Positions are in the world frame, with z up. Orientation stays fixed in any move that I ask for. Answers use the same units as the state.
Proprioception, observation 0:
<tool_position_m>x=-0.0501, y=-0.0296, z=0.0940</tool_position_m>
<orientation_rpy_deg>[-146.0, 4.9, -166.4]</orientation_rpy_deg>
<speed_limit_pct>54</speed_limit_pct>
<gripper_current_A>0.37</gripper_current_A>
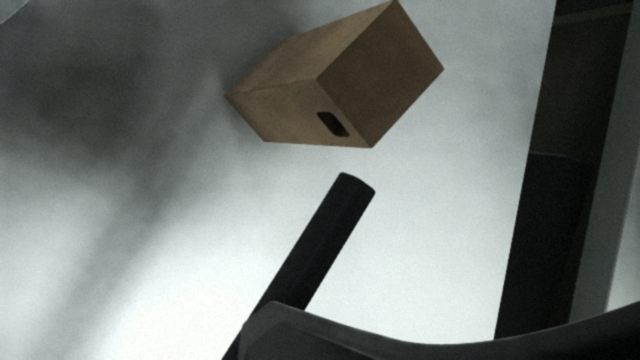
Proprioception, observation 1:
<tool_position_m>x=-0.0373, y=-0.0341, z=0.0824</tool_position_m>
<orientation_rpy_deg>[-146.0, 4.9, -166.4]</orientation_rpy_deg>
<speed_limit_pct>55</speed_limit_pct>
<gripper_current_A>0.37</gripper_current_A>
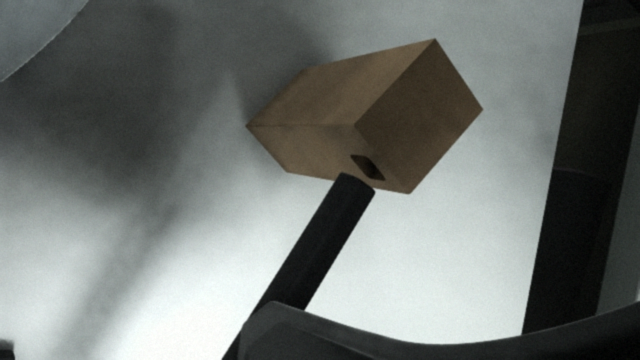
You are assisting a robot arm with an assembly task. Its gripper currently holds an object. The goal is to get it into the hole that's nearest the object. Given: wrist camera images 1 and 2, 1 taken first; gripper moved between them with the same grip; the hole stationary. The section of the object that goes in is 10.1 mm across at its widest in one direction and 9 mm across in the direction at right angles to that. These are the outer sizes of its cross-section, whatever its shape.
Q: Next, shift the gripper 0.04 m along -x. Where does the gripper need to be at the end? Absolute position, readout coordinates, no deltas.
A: x=-0.0773, y=-0.0341, z=0.0824

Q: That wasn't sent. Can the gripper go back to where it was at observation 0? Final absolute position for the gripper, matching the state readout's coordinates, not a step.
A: x=-0.0501, y=-0.0296, z=0.0940
